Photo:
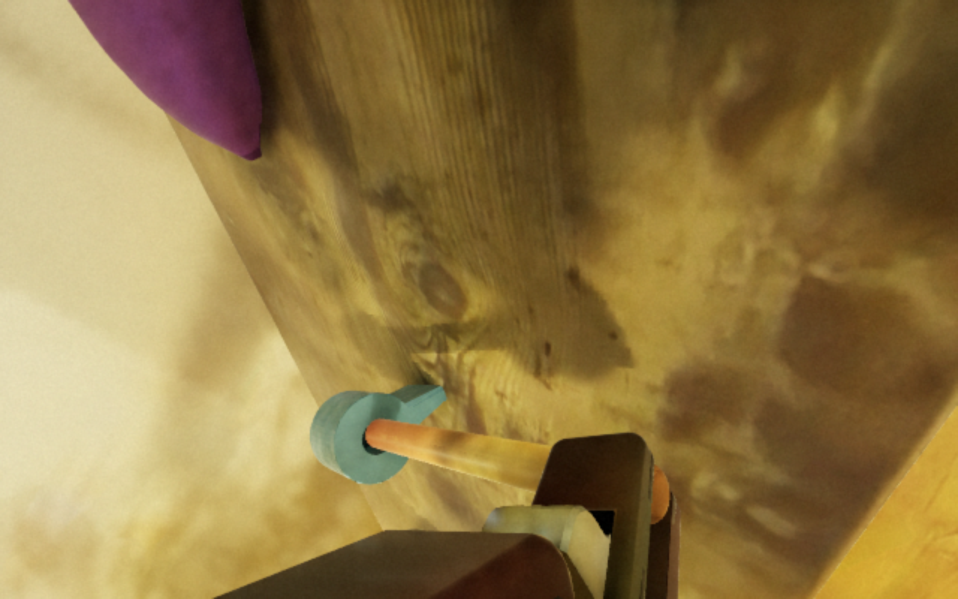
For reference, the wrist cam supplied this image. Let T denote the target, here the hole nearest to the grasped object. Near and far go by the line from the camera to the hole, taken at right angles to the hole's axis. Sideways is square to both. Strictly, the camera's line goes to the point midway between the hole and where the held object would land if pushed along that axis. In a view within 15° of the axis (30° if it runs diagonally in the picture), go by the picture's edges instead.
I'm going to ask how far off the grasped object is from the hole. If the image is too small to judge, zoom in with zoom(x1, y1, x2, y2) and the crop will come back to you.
zoom(300, 330, 450, 480)
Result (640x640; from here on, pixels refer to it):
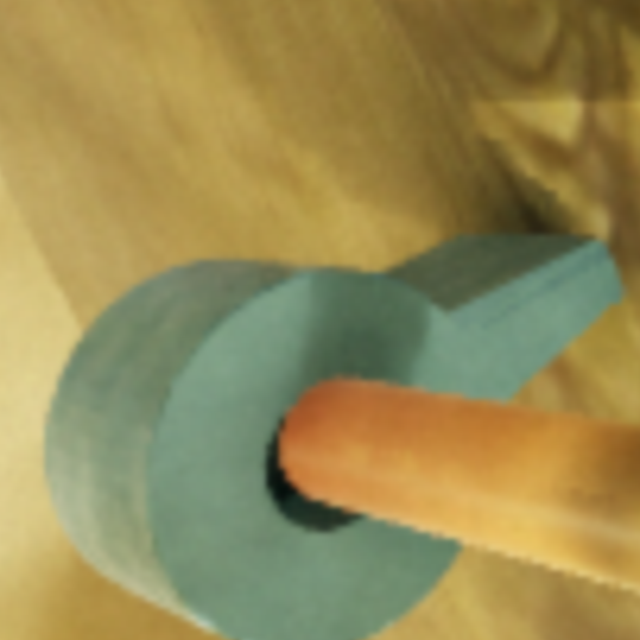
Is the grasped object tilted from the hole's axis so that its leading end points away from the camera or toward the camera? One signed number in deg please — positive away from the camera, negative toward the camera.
-1
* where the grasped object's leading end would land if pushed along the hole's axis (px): (325, 436)
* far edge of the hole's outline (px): (391, 474)
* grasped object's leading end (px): (325, 436)
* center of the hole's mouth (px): (331, 458)
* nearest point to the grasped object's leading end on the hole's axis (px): (332, 458)
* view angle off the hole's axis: 26°
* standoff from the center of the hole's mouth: 0.1 mm
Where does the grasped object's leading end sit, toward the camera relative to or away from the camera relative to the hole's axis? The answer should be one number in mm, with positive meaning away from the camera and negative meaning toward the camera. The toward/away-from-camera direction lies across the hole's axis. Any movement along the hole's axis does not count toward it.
-1.4
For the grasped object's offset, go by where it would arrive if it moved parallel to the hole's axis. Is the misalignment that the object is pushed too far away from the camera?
No
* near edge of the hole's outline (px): (269, 442)
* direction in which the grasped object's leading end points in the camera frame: [-0.63, 0.14, 0.76]
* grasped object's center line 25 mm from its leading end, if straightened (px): (443, 467)
